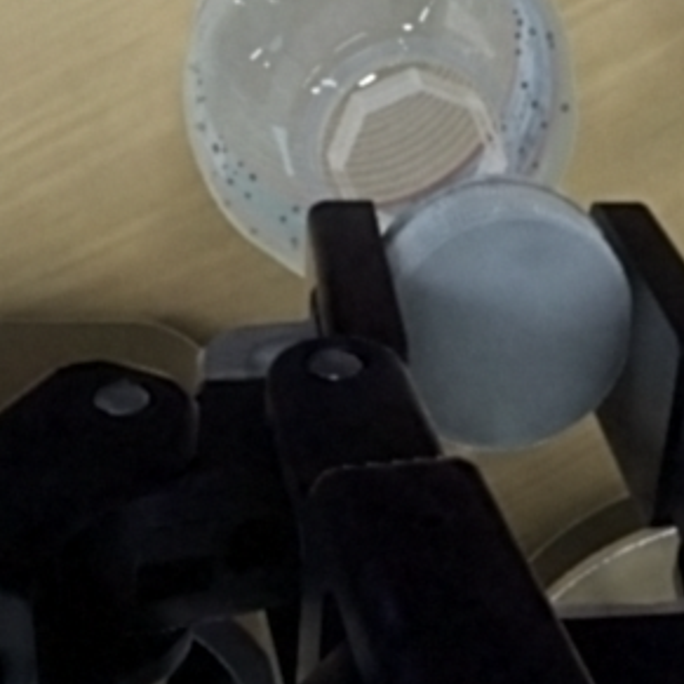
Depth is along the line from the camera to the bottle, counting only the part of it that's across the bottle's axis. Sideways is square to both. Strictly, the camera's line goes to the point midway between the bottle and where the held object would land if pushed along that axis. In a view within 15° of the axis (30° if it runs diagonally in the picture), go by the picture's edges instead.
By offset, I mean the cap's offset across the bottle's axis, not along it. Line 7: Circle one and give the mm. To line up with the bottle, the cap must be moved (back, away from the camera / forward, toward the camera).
Forward, toward the camera, 7.6 mm
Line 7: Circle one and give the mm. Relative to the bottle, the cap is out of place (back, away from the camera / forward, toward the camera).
Back, away from the camera, 7.6 mm
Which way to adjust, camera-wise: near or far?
Near.
